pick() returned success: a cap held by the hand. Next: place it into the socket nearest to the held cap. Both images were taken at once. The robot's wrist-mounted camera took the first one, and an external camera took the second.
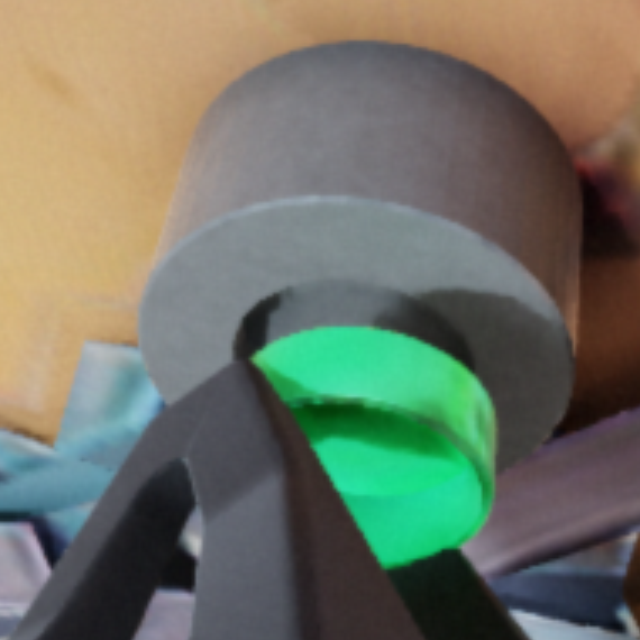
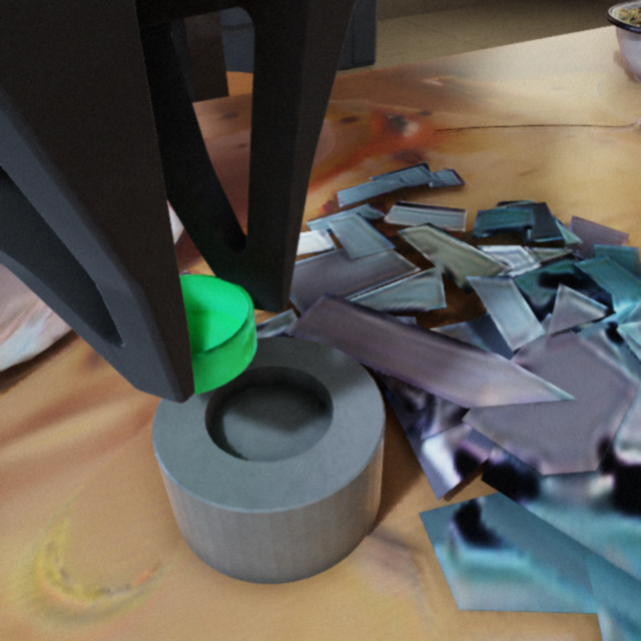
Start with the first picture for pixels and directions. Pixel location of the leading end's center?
[364, 412]
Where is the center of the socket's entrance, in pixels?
[353, 368]
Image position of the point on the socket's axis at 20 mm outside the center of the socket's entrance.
[331, 491]
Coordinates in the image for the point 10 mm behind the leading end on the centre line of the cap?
[353, 482]
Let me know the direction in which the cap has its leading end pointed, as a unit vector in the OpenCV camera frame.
[0.12, -0.78, 0.61]
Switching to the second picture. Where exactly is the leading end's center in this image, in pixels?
[191, 352]
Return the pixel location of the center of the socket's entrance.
[269, 410]
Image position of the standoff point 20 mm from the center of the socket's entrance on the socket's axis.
[262, 348]
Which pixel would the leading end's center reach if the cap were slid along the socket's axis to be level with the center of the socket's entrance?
[204, 413]
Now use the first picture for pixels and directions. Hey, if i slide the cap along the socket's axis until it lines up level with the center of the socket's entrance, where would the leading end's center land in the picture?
[385, 285]
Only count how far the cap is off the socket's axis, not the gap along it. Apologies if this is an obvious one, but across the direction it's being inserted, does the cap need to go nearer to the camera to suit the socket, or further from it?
further
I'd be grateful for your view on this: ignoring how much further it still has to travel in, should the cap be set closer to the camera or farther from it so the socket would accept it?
farther
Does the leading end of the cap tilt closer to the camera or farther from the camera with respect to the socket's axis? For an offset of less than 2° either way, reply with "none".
none
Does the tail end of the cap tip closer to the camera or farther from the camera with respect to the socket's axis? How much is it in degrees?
0°
